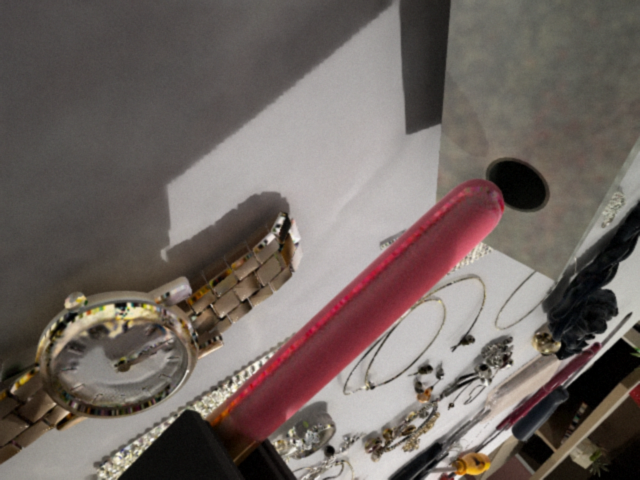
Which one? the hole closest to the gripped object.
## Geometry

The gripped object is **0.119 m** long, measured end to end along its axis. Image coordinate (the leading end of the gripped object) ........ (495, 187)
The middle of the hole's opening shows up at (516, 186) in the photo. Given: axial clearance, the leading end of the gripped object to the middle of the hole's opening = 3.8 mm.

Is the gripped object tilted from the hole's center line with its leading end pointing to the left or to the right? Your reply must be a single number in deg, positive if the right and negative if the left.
10
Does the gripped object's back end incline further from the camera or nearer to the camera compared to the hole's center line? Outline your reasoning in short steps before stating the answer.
If it were straight, the gripped object would be seen about 54° from end-on
It's seen about 70° from end-on
Its back end leans 70 - 54 = 16° further from the camera, so its leading end points nearer to the camera
Answer: Further
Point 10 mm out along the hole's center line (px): (491, 218)
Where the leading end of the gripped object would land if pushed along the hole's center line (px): (505, 175)
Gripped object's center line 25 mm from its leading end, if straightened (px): (428, 275)
